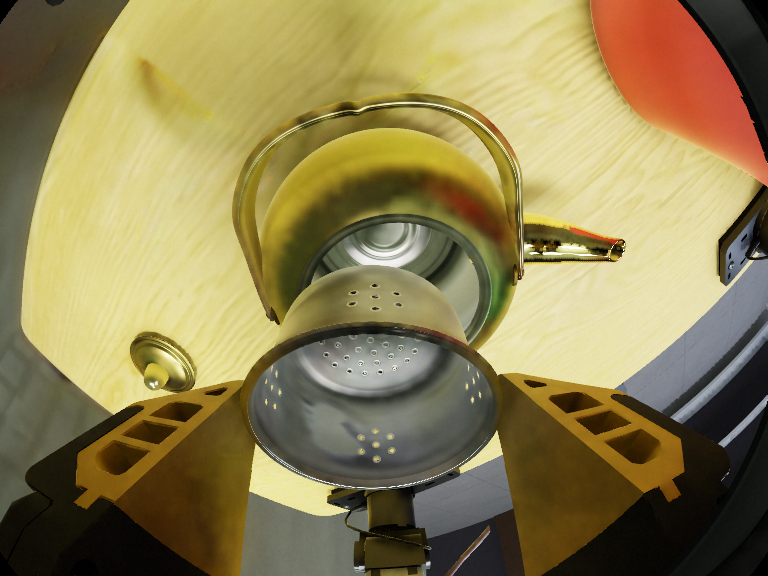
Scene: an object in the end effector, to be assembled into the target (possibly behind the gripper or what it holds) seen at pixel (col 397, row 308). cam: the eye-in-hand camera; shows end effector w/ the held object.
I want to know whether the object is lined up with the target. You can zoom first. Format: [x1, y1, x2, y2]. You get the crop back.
[140, 80, 560, 500]
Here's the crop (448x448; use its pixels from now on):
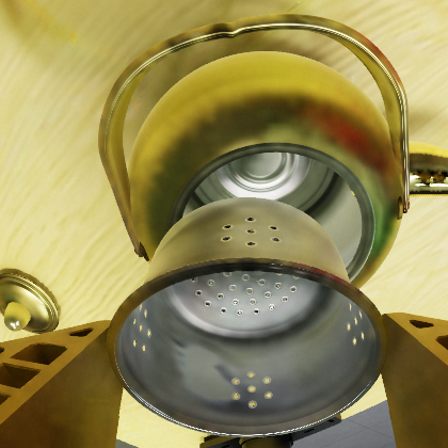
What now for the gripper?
Swing the object's back end 3.7 deg away from the camera, pivoting on its leading end. Move the object 11.3 mm right and 3.4 mm towards the camera. Then guide it straight in.
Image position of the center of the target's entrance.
[275, 243]
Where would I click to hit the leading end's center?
[246, 276]
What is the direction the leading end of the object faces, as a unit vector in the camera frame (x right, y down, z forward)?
[-0.05, -0.48, 0.88]
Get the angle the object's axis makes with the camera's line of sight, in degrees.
37.7
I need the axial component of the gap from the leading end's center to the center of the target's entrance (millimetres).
13.6
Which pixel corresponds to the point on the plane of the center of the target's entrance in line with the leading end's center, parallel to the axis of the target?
[246, 253]
